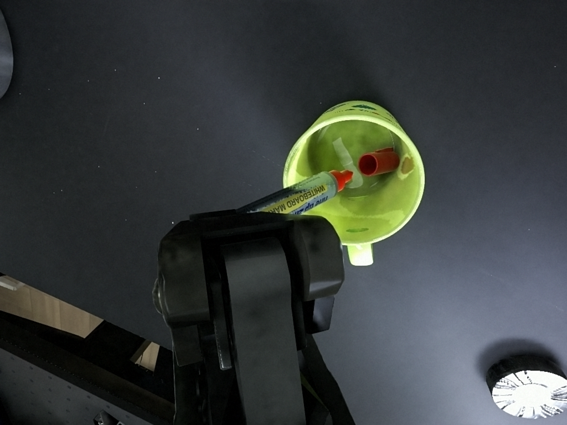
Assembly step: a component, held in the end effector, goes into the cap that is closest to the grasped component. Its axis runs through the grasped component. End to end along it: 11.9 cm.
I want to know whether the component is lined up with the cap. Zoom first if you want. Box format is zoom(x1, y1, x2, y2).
zoom(320, 110, 430, 220)
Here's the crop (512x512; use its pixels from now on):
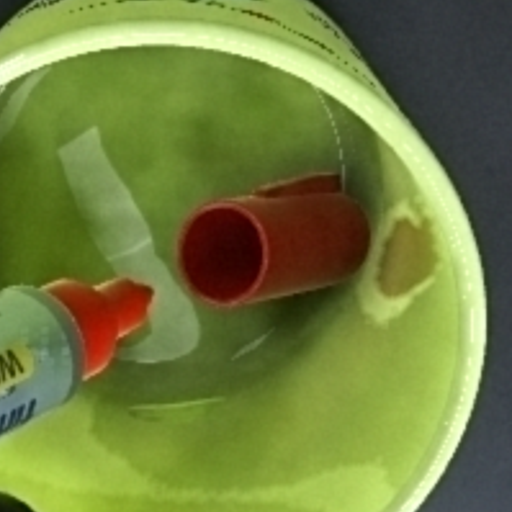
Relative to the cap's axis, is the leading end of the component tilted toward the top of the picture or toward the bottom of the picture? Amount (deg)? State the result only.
up, 10.4 degrees
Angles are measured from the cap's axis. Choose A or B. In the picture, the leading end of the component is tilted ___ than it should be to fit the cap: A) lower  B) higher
B
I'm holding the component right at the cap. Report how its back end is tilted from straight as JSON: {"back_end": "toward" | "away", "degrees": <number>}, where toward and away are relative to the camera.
{"back_end": "away", "degrees": 2.0}
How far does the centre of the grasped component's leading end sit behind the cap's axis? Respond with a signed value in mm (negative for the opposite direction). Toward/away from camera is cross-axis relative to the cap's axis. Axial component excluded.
-7.5
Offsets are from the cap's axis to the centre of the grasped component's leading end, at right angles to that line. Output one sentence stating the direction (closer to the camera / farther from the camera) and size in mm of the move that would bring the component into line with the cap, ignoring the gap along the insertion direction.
Move it 7.5 mm farther from the camera.
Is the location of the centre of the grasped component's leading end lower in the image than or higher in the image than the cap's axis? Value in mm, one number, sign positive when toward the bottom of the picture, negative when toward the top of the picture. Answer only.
3.9
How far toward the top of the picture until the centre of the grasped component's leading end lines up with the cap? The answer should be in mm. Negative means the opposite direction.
3.9
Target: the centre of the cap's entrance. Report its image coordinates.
(221, 254)
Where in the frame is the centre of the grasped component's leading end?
(151, 290)
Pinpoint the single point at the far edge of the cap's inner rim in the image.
(183, 260)
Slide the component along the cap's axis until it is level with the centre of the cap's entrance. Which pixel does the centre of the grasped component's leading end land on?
(264, 271)
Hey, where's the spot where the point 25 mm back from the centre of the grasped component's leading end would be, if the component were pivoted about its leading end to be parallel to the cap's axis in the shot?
(41, 309)
